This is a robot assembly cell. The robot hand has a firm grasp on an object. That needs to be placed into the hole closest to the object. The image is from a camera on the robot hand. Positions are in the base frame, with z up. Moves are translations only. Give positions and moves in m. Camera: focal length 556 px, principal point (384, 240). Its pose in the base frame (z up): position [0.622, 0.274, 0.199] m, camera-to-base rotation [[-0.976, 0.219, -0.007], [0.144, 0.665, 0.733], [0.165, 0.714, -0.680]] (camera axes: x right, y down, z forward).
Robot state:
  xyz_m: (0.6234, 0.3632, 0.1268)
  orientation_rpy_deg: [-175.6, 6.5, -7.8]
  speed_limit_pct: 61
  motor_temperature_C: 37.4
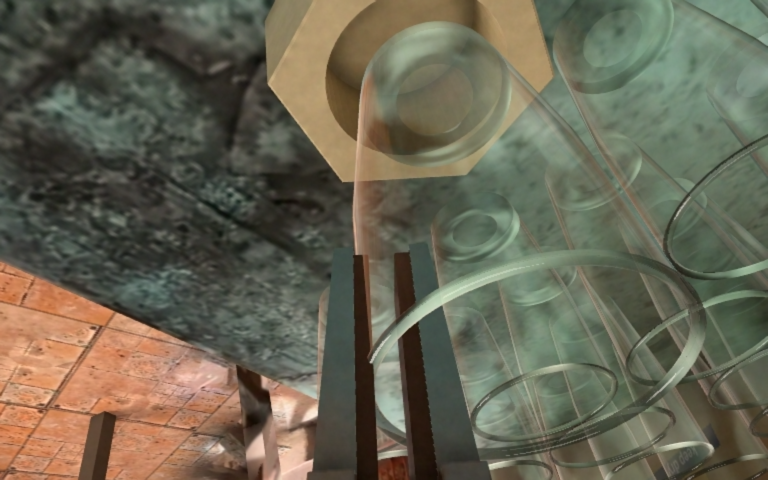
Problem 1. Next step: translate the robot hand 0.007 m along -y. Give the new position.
(0.6234, 0.3562, 0.1268)
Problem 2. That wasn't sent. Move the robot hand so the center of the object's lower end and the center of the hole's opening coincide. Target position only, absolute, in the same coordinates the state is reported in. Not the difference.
(0.6267, 0.3610, 0.1221)
